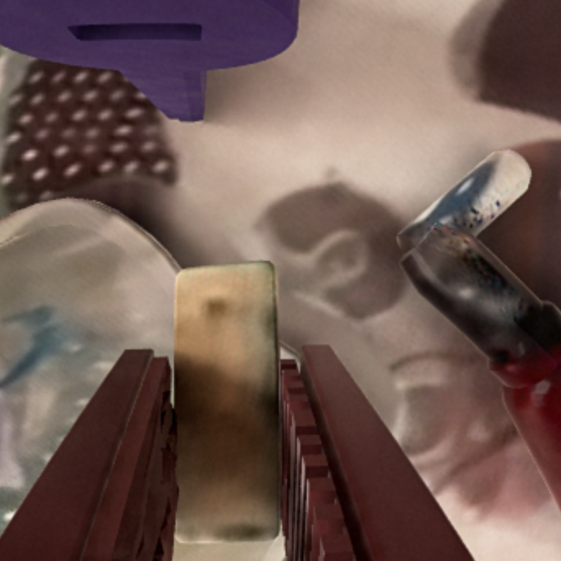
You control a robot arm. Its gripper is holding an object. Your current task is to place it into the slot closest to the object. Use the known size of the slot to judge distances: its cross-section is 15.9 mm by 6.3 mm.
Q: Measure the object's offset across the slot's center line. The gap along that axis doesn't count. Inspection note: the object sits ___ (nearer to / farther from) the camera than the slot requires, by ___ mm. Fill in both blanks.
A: Farther from, 7 mm

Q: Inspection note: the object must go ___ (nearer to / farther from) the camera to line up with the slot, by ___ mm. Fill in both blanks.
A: Nearer to, 7 mm

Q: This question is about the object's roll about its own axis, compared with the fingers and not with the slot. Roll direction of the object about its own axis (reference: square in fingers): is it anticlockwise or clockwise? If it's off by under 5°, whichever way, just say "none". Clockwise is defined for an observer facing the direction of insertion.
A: Anticlockwise

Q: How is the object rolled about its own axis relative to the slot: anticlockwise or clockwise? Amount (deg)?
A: Anticlockwise, 7.6°

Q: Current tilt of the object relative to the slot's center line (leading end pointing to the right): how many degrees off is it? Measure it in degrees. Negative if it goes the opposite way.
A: -4.2

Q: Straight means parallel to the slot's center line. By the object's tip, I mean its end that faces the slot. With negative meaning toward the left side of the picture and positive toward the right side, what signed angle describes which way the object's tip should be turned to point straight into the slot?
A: +4.2°

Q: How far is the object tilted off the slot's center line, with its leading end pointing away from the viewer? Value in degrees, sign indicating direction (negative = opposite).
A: +7.3
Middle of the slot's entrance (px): (136, 32)
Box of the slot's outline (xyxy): [65, 23, 205, 41]
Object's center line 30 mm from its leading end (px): (231, 487)
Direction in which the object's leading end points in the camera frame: [-0.02, -0.98, -0.18]
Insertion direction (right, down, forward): [0.07, -0.95, -0.30]

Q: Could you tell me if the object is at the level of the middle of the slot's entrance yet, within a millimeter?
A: No
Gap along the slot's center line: 28 mm
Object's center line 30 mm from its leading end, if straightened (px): (213, 478)
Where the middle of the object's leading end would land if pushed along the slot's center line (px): (242, 54)
